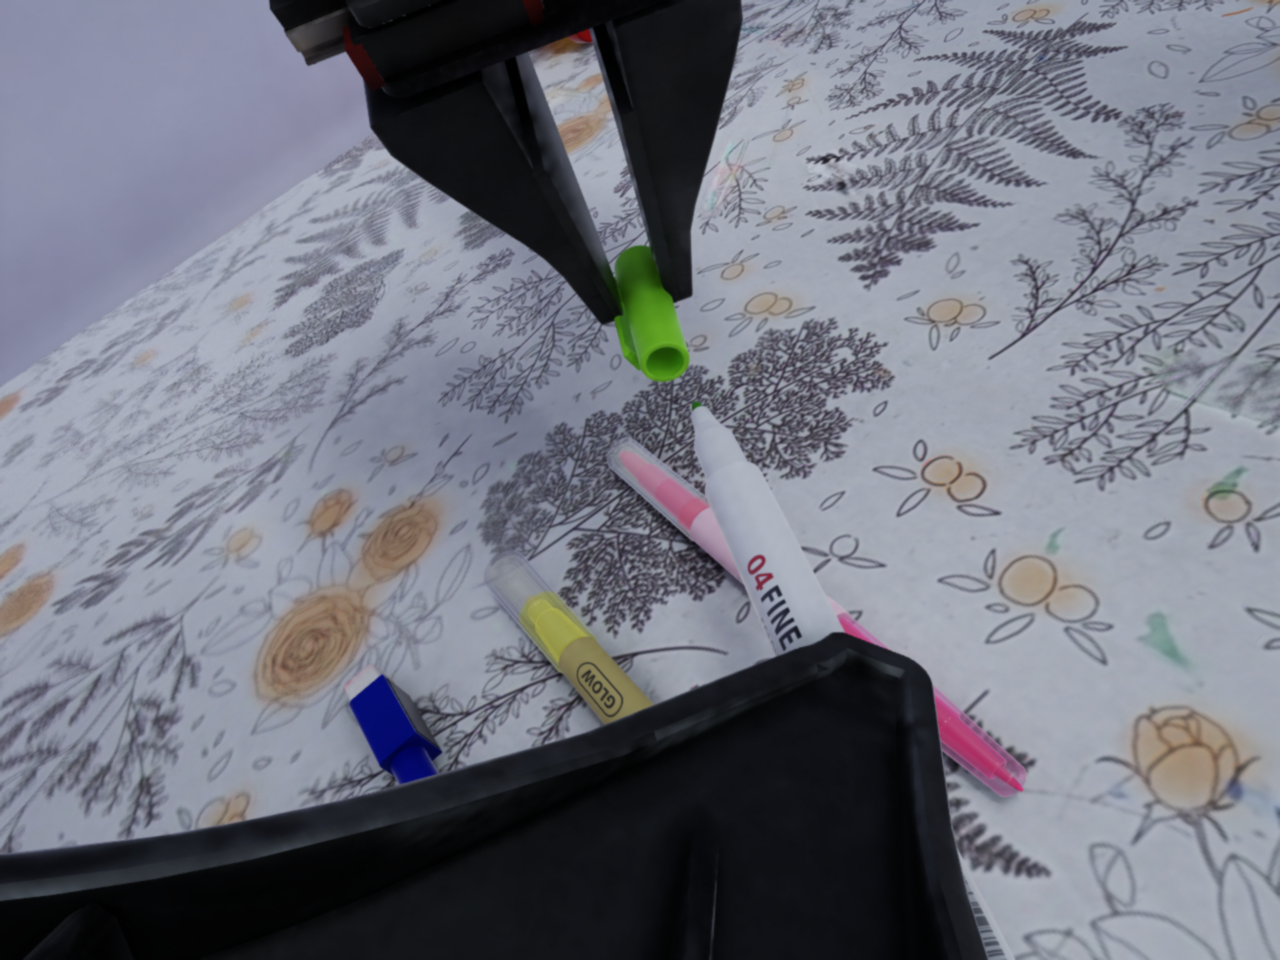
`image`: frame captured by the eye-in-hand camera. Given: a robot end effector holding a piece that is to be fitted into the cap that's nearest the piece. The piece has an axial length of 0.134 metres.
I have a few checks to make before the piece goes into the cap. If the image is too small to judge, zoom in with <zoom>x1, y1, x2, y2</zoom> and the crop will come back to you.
<zoom>580, 150, 930, 500</zoom>
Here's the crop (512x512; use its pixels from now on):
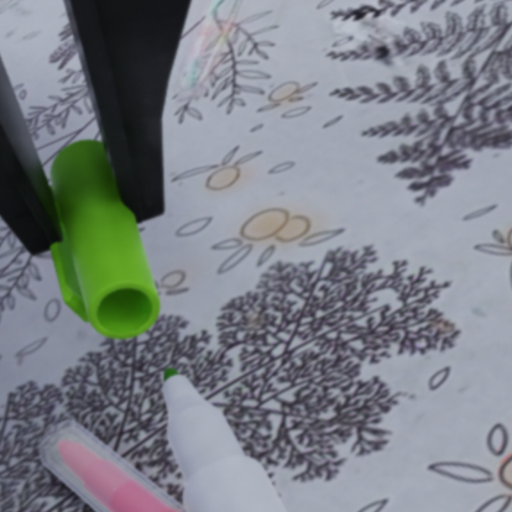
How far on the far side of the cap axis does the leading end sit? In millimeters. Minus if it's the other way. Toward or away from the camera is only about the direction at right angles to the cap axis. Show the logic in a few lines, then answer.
Leading end at [167, 368], cap at [124, 311]
Gap along the axis ≈ 26.3 mm
Pushed straight in, it lands at [133, 255]
Its miss has a component of 50.7 px to the near side
Scale that way ≈ 5.43 px/mm
Offset = 50.7 / 5.43 = 9.3 mm
So: -9.3
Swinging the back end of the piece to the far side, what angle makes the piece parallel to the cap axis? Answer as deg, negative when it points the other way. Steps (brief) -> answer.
If it were straight, the piece would be seen about 41° from end-on
It's seen about 41° from end-on
Its back end leans 41 - 41 = 0°
So: 0
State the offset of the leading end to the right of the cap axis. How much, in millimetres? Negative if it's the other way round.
3.6
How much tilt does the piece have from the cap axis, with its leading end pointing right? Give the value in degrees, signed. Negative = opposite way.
-6
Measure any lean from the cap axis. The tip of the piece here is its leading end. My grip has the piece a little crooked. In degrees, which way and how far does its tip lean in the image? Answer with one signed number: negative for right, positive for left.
6°
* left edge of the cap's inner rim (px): [97, 319]
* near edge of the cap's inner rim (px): [118, 289]
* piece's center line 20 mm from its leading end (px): [214, 468]
